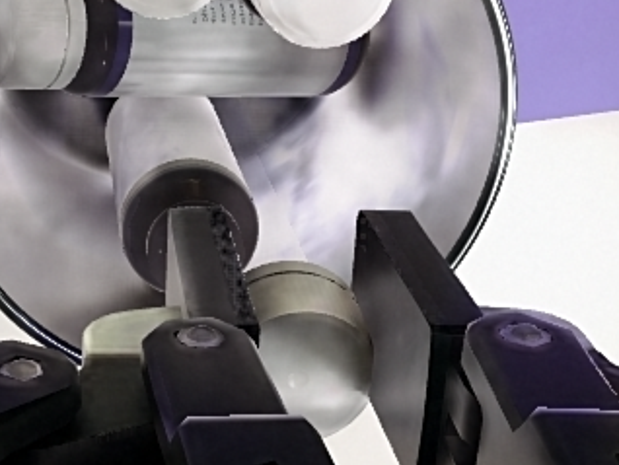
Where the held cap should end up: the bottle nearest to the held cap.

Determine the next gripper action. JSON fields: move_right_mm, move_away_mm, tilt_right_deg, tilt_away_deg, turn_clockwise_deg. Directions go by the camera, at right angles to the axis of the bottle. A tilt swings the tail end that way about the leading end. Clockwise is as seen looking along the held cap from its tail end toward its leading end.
{"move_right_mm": -8.9, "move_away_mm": 1.3, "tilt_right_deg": 2, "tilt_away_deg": -4, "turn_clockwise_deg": 0}
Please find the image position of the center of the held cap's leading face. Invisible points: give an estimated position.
(282, 327)
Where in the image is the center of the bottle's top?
(196, 254)
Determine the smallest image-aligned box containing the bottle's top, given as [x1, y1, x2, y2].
[148, 209, 245, 298]
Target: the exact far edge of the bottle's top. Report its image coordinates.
(210, 296)
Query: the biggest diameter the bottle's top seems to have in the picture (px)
98 px
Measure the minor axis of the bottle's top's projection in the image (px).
88 px
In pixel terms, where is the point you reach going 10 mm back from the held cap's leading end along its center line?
(294, 366)
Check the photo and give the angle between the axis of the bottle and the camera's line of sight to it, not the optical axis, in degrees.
24 deg
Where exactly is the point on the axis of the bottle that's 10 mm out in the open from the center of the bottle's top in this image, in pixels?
(203, 279)
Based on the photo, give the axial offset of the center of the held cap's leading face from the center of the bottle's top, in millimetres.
35.3 mm
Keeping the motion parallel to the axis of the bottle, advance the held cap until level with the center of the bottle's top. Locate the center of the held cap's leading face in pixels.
(245, 231)
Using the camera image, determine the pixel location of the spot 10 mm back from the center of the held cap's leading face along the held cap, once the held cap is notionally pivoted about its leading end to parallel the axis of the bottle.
(295, 361)
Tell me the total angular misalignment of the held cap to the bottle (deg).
5 deg
